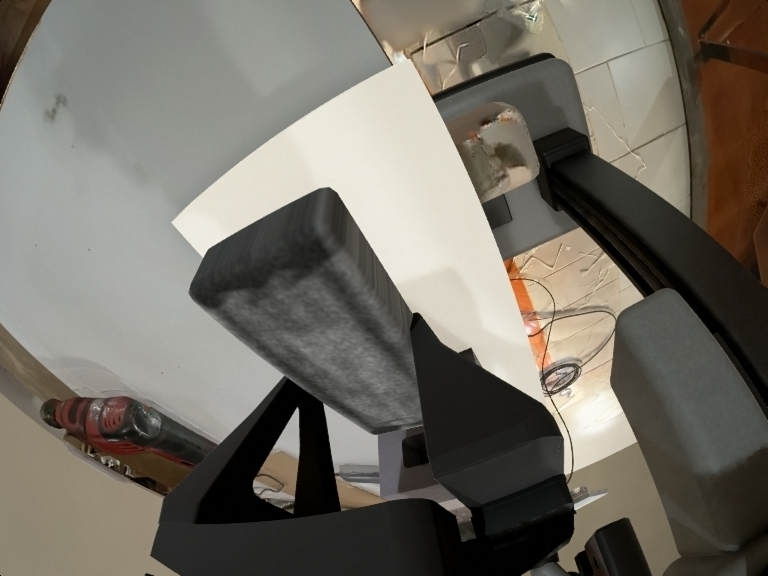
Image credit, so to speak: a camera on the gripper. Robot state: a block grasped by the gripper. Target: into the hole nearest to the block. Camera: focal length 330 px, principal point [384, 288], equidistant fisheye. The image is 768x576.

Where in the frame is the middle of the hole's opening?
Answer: [438, 443]
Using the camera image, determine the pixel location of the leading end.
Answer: [413, 410]
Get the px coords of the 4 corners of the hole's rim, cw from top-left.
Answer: [401, 438], [473, 415], [481, 447], [403, 469]
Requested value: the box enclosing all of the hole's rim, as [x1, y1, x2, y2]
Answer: [401, 415, 481, 469]
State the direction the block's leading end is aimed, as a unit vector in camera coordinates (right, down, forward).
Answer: [0.41, 0.62, 0.66]
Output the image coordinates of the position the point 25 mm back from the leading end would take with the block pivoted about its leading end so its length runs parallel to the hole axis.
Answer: [389, 387]
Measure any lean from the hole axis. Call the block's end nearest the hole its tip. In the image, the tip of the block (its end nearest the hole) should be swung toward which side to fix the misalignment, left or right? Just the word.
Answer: right
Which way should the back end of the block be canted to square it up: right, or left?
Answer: It should be canted left.
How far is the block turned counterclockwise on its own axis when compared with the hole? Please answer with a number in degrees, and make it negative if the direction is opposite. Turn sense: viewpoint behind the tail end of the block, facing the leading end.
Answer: -2.7
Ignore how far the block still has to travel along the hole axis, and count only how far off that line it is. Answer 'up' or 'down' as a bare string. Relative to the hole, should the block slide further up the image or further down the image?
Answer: down
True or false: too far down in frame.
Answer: False
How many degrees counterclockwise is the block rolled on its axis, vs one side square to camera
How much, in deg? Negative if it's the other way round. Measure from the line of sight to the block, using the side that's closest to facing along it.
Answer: -35.6
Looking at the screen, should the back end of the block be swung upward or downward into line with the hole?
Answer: upward
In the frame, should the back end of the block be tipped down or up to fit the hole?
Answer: up
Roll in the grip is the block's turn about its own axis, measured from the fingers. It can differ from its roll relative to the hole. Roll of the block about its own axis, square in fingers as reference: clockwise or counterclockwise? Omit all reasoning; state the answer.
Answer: Clockwise
